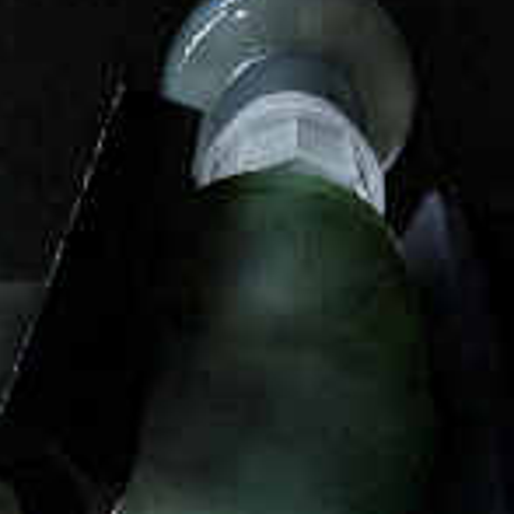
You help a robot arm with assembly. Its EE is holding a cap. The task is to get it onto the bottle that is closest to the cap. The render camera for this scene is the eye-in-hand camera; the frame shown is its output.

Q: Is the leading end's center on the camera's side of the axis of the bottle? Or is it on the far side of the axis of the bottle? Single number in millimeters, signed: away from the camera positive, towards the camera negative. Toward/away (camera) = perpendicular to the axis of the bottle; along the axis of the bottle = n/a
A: -3

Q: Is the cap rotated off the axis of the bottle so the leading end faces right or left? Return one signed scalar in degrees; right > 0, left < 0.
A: 0

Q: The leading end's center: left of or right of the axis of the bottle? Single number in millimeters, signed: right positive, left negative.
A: -2

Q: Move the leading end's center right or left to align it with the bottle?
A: Right

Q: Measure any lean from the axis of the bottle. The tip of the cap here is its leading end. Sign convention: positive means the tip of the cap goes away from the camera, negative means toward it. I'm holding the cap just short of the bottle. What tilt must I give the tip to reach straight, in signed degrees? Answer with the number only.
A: 13

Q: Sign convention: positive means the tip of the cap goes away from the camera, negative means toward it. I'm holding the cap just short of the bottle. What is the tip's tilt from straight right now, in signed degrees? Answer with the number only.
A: -13
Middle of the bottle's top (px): [291, 230]
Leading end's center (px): [272, 285]
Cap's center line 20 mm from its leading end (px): [265, 466]
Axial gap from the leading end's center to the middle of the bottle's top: 22 mm
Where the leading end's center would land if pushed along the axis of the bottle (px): [275, 202]
